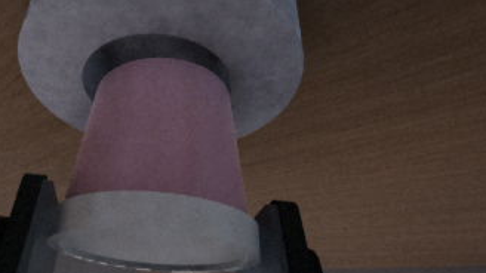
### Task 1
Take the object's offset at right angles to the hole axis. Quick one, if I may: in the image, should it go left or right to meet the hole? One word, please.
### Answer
left
